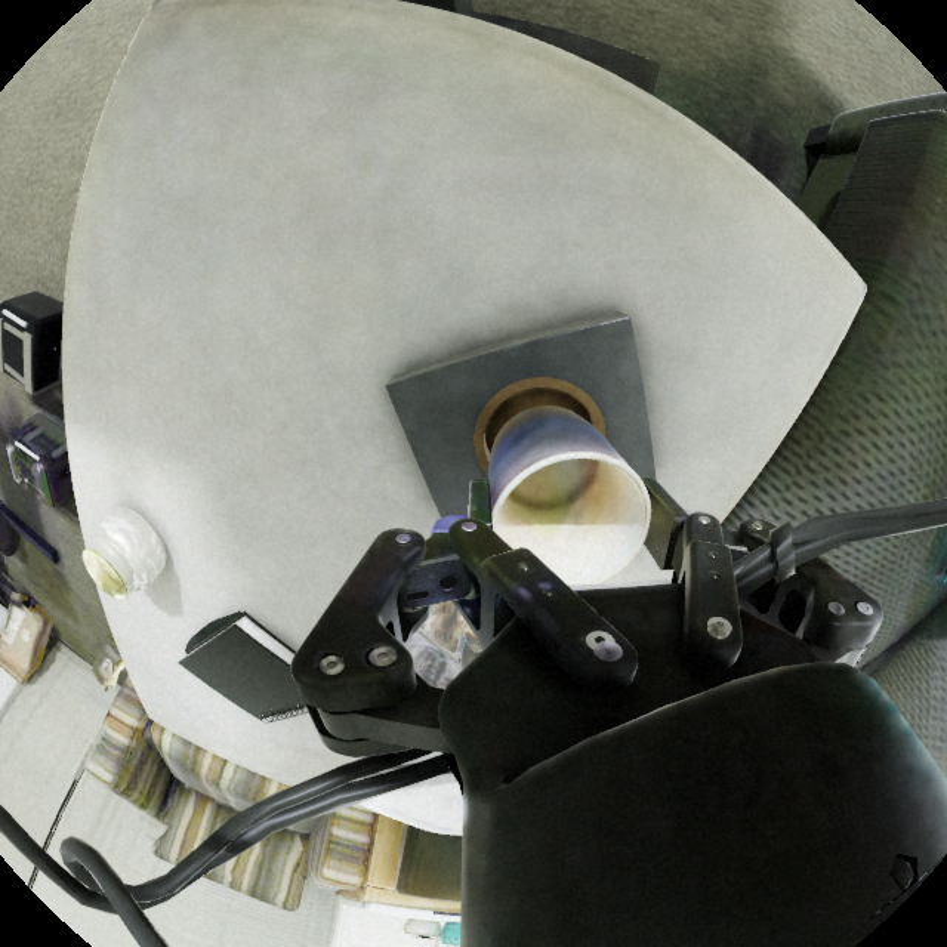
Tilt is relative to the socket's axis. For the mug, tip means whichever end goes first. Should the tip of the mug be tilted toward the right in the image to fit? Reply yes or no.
yes

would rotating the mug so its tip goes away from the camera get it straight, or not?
no

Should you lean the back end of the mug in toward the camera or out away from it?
away

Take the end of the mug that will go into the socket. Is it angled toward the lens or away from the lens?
Away from the lens
